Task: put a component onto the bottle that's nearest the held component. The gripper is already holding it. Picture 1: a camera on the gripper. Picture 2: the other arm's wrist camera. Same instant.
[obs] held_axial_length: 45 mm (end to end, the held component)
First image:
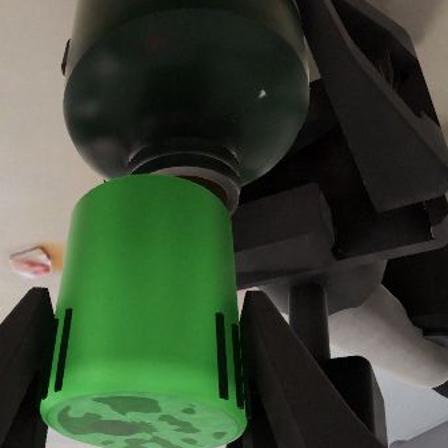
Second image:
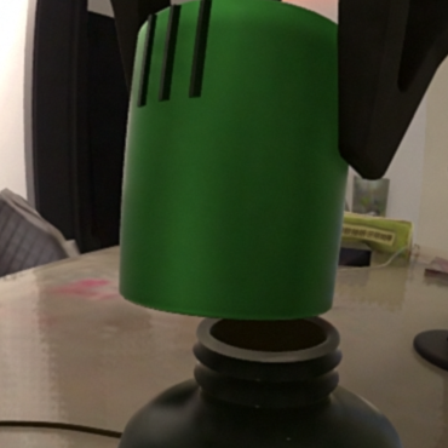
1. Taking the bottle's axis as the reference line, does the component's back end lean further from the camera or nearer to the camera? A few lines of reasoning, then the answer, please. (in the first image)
If it were straight, the component would be seen about 57° from end-on
It's seen about 51° from end-on
Its back end leans 57 - 51 = 6° nearer to the camera, so its leading end points further from the camera
So: Nearer

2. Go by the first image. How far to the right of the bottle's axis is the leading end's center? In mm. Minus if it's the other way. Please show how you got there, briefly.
Leading end at (149, 230), bottle at (181, 206)
Gap along the axis ≈ 5.0 mm
Pushed straight on, it lands at (149, 212)
Its miss has a component of 31.8 px to the left
Scale that way ≈ 4.37 px/mm
Offset = 31.8 / 4.37 = 7.3 mm
So: -7.3

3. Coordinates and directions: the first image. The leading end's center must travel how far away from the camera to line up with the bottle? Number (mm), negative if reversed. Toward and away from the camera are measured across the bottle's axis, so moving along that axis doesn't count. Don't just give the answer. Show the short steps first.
The first image: leading end at (149, 230), bottle at (181, 206)
The second image: leading end at (225, 295), bottle at (268, 326)
Let g be the gap along the axis, d the offset away from the first image's camera, and s the offset to the right in the first image
s ≈ -7.3 mm
In the first image it looks 5.4 mm out along the axis: 0.81 g + 0.58 d + 0.02 s = 5.4
In the second image it looks 5.1 mm out along the axis: 0.94 g - 0.3 d - 0.16 s = 5.1
Solving: g = 5.0 mm, d = 2.6 mm
So: -2.6
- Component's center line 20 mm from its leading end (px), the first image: (146, 305)
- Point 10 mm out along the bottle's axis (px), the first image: (181, 243)
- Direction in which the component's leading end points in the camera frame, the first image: [0.08, -0.82, 0.56]
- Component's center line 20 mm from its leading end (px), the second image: (235, 179)
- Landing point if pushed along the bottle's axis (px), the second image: (225, 322)

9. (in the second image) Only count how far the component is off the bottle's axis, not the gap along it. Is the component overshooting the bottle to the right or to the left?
left

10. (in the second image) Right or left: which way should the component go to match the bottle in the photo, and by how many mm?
Right, 7.6 mm
